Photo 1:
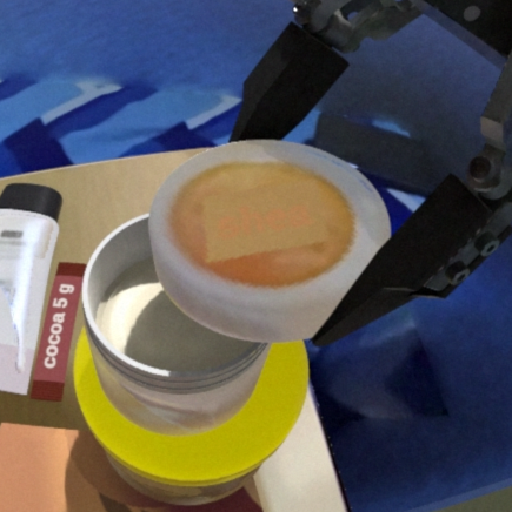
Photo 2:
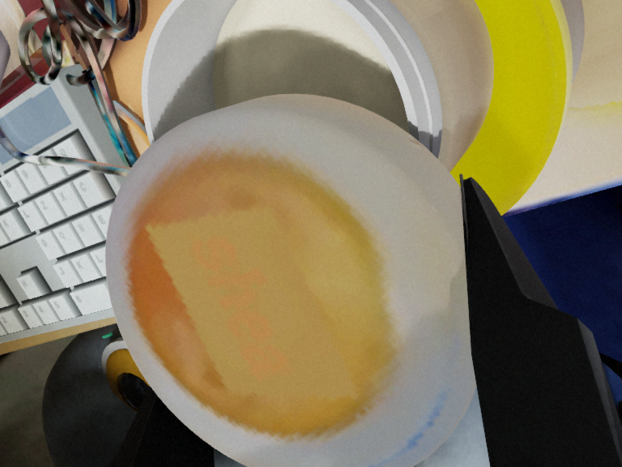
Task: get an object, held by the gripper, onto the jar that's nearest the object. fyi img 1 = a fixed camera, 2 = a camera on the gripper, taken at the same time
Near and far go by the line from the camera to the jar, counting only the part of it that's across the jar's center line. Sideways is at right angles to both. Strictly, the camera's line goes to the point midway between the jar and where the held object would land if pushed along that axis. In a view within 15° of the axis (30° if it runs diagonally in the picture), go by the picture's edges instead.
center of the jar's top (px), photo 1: (182, 285)
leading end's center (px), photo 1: (268, 247)
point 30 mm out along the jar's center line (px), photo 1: (185, 224)
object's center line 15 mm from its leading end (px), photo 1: (270, 212)
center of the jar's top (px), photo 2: (266, 137)
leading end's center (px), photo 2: (306, 279)
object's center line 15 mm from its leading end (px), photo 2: (270, 315)
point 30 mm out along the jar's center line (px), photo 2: (167, 197)
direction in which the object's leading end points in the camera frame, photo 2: [0.39, -0.33, 0.86]
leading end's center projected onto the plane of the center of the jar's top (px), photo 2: (332, 252)
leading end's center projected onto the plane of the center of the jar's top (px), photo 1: (262, 268)

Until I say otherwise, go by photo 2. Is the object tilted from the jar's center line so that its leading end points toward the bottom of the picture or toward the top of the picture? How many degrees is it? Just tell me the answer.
down, 2°

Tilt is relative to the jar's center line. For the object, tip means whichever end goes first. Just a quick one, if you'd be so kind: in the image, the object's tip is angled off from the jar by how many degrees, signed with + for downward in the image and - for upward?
+2°

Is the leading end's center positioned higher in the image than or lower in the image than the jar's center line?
lower

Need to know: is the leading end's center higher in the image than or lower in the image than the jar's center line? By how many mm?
lower, 26 mm

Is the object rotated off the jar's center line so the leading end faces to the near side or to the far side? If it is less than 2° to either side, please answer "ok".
far side
